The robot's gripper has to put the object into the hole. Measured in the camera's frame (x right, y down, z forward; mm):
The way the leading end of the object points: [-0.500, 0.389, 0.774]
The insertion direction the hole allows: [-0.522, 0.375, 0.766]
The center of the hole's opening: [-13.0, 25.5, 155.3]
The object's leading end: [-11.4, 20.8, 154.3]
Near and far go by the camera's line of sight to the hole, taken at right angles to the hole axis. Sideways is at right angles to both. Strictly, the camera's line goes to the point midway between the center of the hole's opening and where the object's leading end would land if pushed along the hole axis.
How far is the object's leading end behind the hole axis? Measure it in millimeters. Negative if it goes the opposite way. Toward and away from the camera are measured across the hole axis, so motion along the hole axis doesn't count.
+2.0

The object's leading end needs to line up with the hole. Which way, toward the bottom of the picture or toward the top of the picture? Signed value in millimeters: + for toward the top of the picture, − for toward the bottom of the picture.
-3.2

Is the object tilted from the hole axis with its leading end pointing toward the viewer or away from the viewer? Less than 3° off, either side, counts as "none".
none

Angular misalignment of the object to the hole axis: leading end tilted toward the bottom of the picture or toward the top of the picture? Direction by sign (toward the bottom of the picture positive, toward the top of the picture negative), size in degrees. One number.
+1
